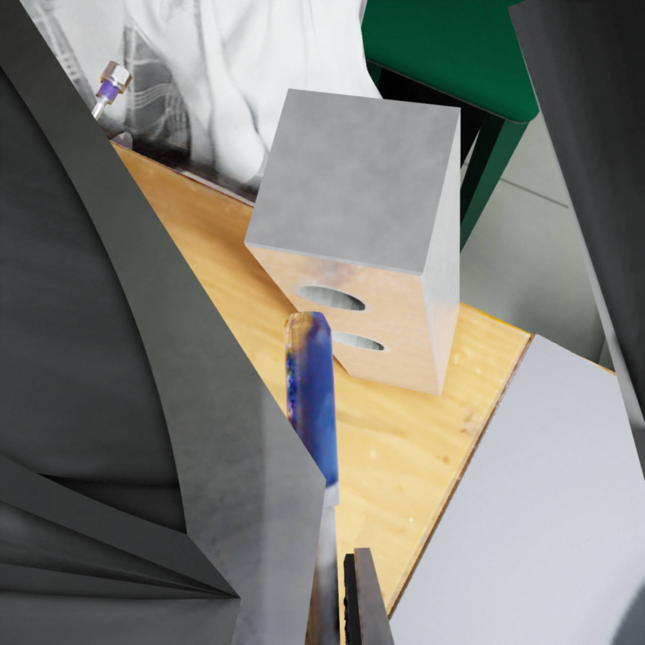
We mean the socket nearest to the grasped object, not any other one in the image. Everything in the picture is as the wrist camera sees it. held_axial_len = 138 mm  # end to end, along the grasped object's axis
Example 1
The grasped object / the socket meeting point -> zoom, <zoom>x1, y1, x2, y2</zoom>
<zoom>120, 240, 420, 540</zoom>
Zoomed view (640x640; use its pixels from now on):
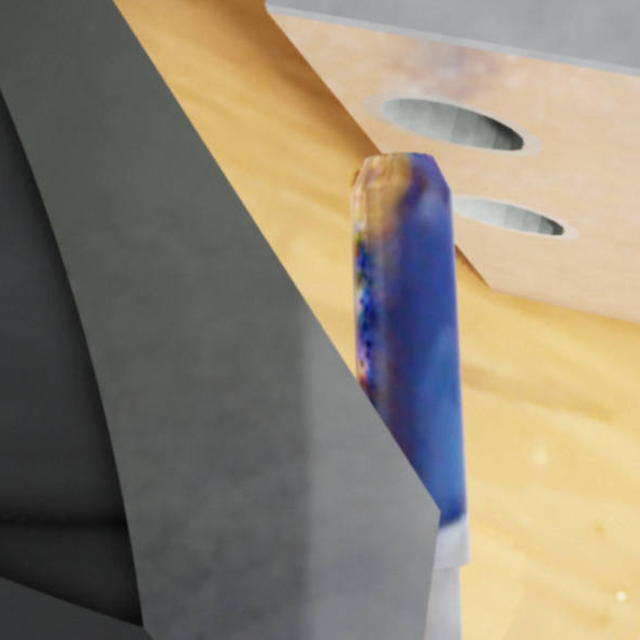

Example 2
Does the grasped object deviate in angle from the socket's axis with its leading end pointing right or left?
left

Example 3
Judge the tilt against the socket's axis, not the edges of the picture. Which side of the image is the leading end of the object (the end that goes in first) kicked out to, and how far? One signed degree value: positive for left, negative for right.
16°

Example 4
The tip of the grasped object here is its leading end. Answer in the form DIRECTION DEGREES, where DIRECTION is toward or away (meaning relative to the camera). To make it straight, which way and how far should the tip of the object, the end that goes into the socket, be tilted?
away 5

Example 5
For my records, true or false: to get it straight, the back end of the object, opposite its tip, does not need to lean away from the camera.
True

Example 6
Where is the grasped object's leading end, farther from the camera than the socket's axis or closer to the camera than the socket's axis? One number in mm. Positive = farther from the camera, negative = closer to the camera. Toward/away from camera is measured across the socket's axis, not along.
0

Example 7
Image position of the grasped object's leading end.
(399, 157)

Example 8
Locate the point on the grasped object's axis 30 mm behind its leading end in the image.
(409, 416)

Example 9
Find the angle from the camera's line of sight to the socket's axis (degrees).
76 deg

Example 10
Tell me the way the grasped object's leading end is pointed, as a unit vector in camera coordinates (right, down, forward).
[-0.04, -0.99, 0.12]

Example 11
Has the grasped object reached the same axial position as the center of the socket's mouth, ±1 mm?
no

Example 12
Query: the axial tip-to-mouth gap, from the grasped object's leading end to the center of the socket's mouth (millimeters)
5 mm

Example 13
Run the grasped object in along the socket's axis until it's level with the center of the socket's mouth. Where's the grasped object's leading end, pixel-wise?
(410, 116)
